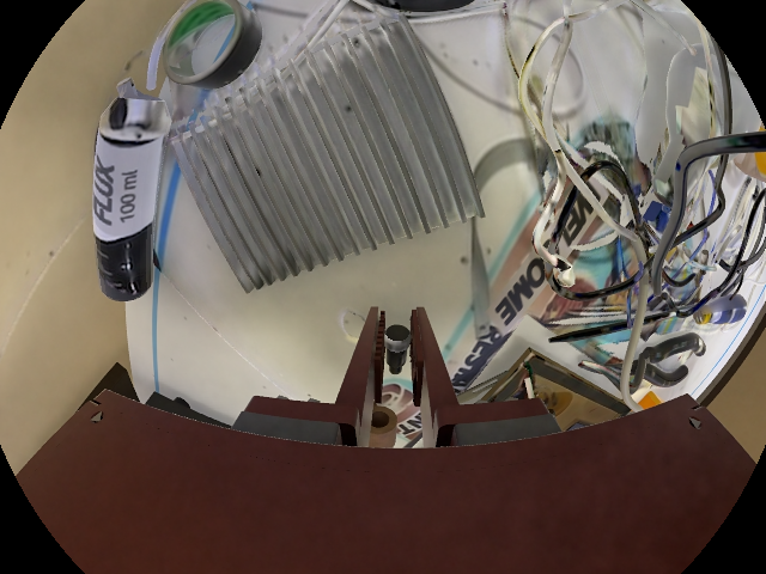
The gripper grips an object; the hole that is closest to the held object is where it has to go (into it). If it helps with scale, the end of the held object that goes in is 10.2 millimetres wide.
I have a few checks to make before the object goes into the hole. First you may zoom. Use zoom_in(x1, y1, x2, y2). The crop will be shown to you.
zoom_in(310, 300, 480, 470)
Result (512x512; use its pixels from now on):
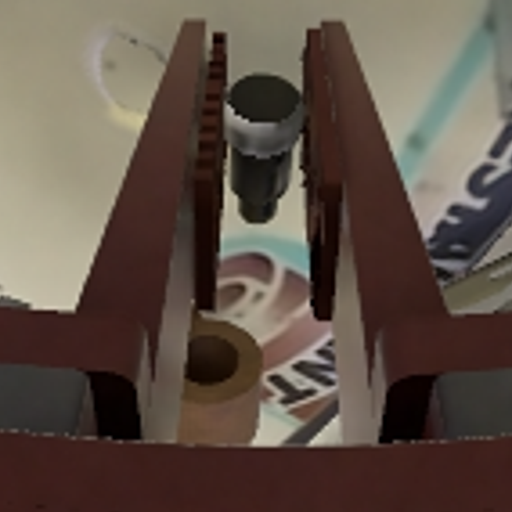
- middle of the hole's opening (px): (207, 359)
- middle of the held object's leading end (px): (257, 209)
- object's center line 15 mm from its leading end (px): (260, 153)
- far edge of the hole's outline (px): (208, 334)
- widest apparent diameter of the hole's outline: 65 px
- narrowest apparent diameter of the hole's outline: 50 px
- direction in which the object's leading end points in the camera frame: [0.00, 0.80, 0.60]
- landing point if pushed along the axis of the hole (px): (251, 331)
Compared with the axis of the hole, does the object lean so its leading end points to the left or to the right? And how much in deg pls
0 degrees
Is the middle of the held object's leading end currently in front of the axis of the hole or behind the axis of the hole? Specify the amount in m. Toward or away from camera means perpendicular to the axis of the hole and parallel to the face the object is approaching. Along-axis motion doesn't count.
behind, 0.0074 m
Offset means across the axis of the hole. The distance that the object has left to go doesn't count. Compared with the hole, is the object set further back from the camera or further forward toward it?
Further back
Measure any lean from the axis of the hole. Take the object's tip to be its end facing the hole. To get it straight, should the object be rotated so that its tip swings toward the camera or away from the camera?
Toward the camera
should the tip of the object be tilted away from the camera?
no
